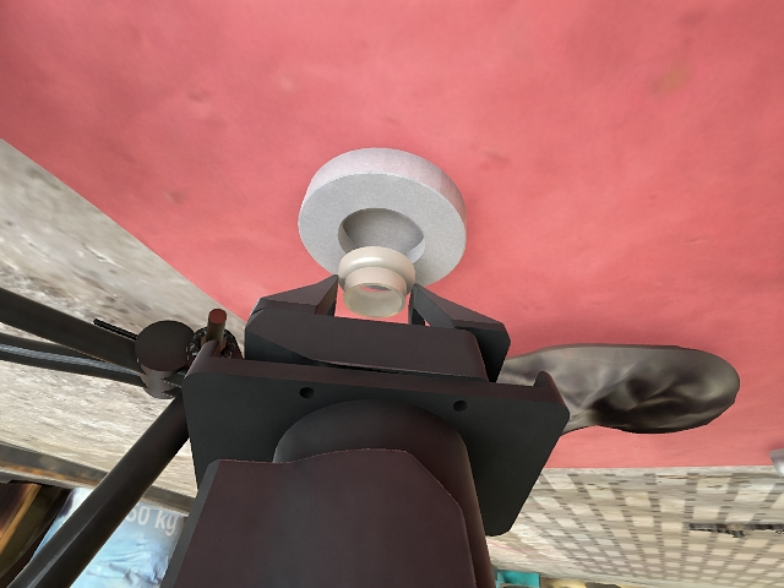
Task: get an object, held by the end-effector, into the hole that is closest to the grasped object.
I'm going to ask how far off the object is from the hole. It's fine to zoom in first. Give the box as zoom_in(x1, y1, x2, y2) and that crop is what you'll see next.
zoom_in(290, 160, 450, 320)
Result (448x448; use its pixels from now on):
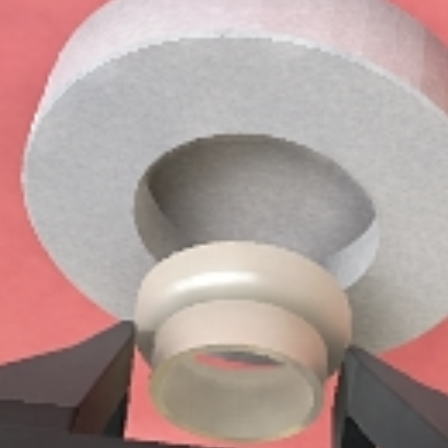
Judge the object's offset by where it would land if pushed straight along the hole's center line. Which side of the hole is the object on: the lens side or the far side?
the far side
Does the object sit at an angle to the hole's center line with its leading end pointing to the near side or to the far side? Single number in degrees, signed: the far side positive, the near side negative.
0
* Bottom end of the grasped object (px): (243, 313)
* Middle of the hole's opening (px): (255, 227)
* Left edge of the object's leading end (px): (136, 300)
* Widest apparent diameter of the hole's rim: 248 px
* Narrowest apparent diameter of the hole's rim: 170 px
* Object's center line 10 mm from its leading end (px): (239, 358)
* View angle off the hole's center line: 47 deg
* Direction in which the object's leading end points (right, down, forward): [0.04, -0.82, 0.58]
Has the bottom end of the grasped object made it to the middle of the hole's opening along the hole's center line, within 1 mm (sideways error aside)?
No
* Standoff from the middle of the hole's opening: 8.7 mm
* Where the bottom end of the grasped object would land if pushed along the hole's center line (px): (249, 276)
